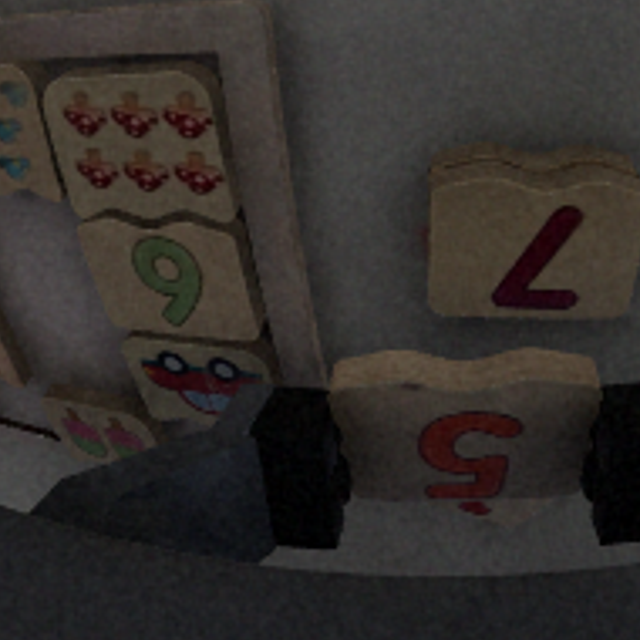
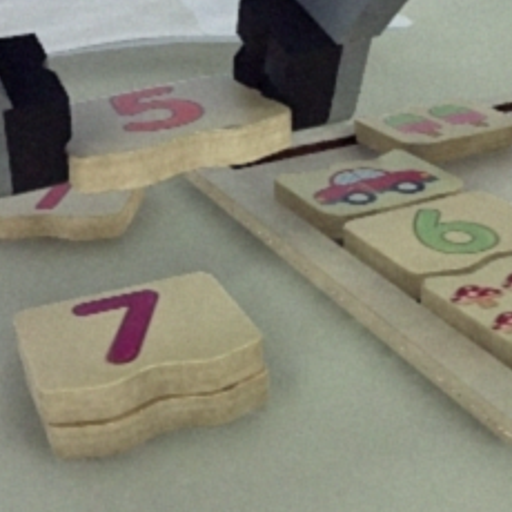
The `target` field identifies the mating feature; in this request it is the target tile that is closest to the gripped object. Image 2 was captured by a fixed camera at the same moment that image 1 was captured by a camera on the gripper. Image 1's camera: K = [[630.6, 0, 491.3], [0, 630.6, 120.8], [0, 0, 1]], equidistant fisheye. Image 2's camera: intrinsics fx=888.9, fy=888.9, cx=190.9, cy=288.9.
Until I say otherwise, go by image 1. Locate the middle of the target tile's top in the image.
x=537, y=255
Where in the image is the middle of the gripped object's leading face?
x=465, y=417
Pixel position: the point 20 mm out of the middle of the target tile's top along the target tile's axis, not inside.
x=549, y=337
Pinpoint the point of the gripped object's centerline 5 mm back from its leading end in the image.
x=466, y=443
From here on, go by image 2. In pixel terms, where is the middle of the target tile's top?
x=134, y=327
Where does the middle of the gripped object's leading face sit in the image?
x=164, y=147
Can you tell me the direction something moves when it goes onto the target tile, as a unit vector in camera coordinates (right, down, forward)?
[0.07, 0.88, 0.47]
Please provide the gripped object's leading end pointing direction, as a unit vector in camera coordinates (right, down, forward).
[0.08, 0.87, 0.49]
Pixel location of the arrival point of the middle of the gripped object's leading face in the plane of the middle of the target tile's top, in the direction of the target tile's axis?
x=175, y=280
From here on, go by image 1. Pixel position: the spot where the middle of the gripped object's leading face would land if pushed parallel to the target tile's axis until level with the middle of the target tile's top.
x=466, y=310
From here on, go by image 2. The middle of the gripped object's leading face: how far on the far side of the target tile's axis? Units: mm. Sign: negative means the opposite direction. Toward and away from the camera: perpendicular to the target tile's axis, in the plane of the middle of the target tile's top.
15
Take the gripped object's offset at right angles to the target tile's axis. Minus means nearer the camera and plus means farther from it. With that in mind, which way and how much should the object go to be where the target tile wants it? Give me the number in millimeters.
-15 mm
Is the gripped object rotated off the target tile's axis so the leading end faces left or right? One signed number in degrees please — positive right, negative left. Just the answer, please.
1
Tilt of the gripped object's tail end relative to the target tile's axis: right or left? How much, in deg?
left, 1 degree
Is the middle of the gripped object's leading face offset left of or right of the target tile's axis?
right
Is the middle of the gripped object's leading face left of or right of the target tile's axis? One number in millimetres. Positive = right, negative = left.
8
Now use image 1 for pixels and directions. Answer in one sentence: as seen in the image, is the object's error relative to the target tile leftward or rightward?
Its error is leftward.
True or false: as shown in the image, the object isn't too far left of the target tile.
False
